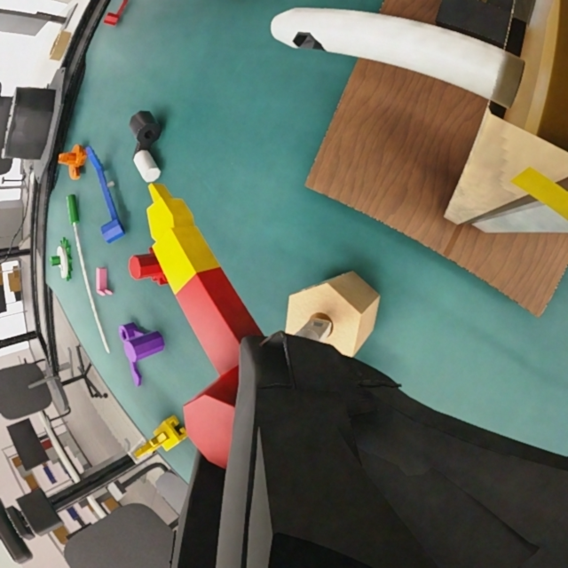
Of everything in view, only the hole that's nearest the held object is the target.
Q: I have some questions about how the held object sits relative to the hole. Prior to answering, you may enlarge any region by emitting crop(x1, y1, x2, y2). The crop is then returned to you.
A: crop(290, 290, 390, 390)
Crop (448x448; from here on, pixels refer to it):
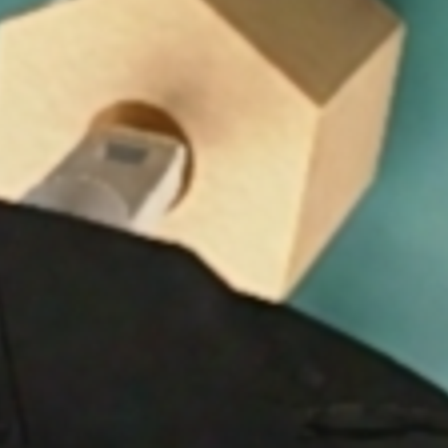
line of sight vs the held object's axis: 23°
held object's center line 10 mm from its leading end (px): [117, 180]
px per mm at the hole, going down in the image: 10.2
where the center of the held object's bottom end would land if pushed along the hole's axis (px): [153, 139]

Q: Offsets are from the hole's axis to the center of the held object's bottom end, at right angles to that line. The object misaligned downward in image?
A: No

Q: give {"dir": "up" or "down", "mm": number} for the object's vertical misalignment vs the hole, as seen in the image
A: {"dir": "up", "mm": 2.2}
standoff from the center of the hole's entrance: 1.4 mm
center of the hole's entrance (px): [136, 159]
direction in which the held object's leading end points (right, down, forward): [0.37, -0.19, 0.91]
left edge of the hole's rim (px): [80, 149]

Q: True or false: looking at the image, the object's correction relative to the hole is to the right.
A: False

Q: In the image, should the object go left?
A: Yes

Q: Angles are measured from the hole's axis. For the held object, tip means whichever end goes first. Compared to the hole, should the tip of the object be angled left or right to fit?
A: Right.

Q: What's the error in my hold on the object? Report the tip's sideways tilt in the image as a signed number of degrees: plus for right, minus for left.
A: -9°
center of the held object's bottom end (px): [147, 143]
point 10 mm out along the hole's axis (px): [91, 193]
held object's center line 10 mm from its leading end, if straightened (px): [101, 177]
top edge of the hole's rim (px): [139, 99]

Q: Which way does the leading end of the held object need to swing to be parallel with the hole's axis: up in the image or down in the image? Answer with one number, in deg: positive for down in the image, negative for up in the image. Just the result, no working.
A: 0
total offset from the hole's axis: 2.7 mm
